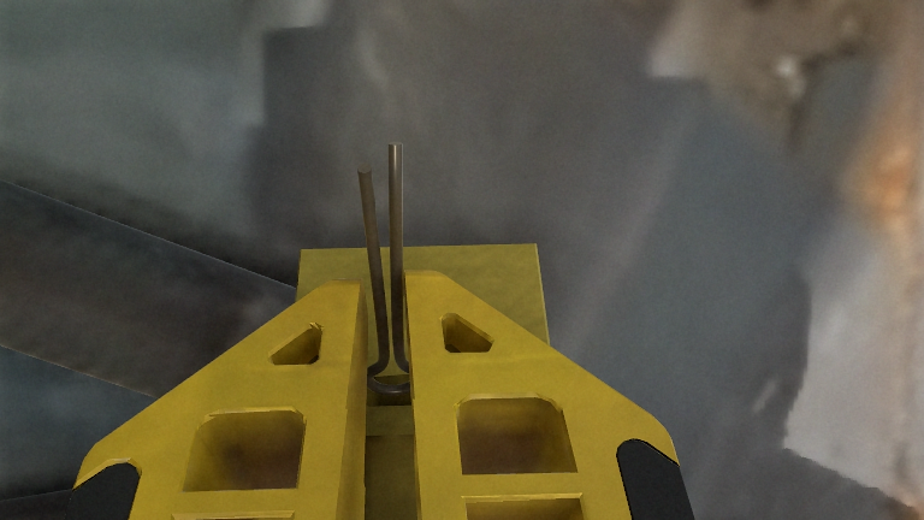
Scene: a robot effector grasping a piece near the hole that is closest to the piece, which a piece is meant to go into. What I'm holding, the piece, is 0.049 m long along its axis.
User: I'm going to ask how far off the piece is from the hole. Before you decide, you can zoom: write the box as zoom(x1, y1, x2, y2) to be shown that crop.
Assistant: zoom(280, 180, 620, 520)
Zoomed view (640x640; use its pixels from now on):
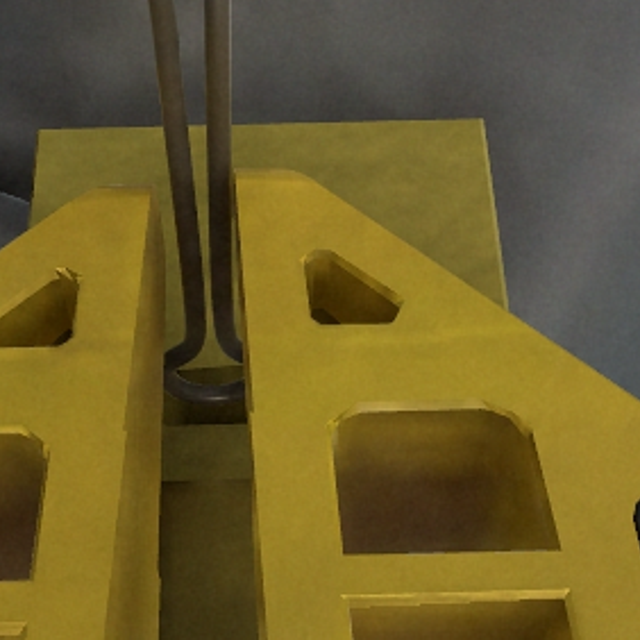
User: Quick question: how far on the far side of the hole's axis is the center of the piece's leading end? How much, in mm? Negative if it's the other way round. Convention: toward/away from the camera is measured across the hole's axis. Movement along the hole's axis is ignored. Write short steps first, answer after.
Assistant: Leading end at [214, 400], hole at [235, 393]
Gap along the axis ≈ 2.8 mm
Pushed straight in, it lands at [216, 424]
Its miss has a component of 29.4 px towards the camera
Scale that way ≈ 10.42 px/mm
Offset = 29.4 / 10.42 = 2.8 mm
=> -2.8
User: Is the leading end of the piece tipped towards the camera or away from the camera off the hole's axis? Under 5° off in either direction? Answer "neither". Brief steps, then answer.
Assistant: If it were straight, the piece would be seen about 40° from end-on
It's seen about 30° from end-on
Its rear end leans 40 - 30 = 10° towards the camera, so its leading end points away from the camera
=> Away
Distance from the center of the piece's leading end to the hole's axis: 3.2 mm
